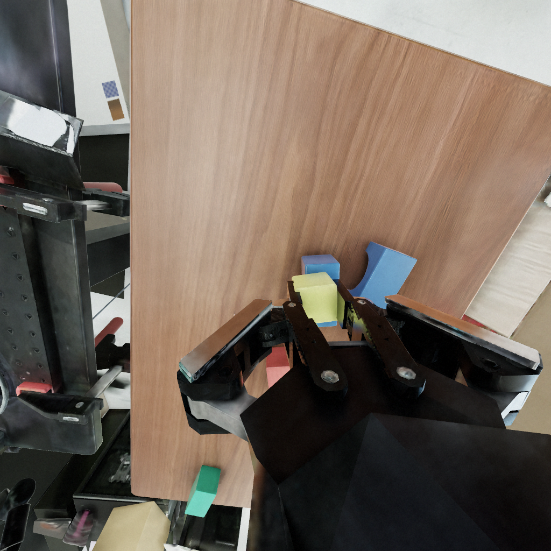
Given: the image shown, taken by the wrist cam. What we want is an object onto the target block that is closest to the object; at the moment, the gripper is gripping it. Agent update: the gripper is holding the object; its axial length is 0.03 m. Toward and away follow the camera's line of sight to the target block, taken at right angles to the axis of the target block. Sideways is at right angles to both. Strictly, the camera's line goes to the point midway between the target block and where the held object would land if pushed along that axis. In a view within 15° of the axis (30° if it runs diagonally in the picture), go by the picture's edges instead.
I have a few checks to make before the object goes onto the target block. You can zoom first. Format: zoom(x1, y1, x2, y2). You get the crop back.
zoom(240, 180, 390, 330)
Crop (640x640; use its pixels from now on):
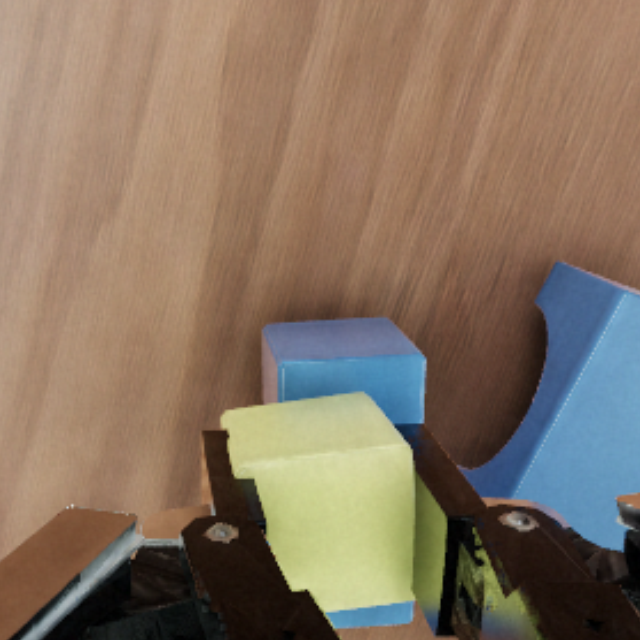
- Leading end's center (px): (301, 468)
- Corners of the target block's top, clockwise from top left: (278, 362), (429, 353), (415, 626), (280, 634)
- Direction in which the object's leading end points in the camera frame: [-0.01, -0.30, 0.95]
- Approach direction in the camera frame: [-0.01, -0.35, 0.94]
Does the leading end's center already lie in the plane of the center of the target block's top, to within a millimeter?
Yes
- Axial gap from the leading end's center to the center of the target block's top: 1.0 mm
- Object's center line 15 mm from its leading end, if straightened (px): (315, 503)
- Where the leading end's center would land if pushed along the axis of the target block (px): (300, 466)
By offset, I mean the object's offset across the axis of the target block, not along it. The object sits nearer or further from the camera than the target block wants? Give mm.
Nearer, 11.5 mm.
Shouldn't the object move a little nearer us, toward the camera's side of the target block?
No
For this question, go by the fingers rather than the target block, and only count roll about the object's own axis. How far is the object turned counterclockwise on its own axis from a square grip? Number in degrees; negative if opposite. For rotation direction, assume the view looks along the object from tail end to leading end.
6.8
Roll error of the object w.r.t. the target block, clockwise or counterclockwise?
Counterclockwise
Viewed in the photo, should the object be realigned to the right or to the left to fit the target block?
Right
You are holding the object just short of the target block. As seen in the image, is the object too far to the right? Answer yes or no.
No
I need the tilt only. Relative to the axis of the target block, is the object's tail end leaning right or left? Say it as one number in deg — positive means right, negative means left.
1.3
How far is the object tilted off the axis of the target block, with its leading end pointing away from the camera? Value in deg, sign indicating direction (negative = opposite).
2.9
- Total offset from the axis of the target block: 13.0 mm
